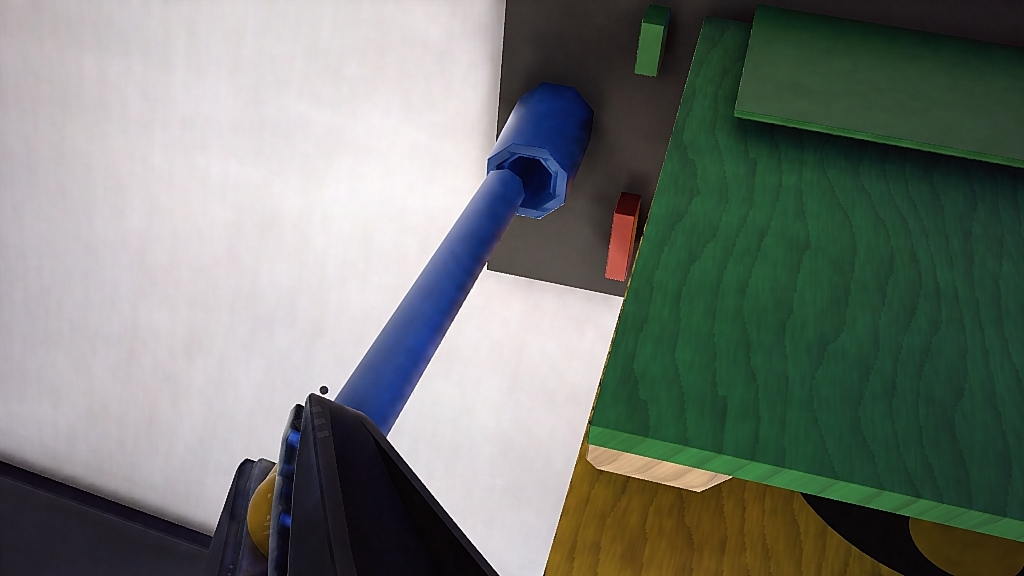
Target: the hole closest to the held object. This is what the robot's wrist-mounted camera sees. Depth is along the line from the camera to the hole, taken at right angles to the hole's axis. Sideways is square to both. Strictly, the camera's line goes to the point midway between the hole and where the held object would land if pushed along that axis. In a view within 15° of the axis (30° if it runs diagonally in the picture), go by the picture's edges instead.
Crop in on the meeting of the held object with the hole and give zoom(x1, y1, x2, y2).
zoom(440, 110, 590, 260)
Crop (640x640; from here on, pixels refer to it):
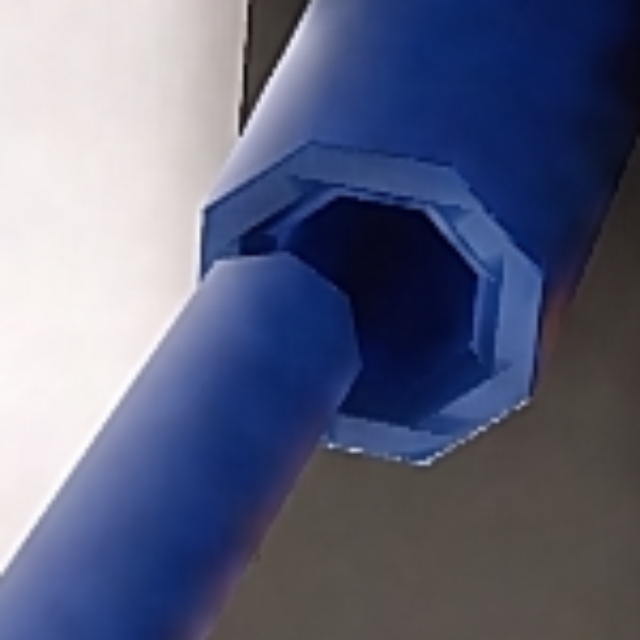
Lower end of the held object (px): (281, 321)
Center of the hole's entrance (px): (367, 306)
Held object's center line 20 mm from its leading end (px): (193, 461)
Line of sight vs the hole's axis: 33 degrees
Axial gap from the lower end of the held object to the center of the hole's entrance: 3 mm
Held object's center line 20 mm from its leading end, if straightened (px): (179, 532)
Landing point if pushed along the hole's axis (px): (295, 292)
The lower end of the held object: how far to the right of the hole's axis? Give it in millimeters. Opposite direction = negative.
-4
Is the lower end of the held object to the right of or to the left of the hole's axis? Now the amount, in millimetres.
Left, 4 mm
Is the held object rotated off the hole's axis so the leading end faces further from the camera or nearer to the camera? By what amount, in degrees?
Further, 11 degrees
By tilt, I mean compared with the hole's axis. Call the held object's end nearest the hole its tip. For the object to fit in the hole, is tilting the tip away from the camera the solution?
No
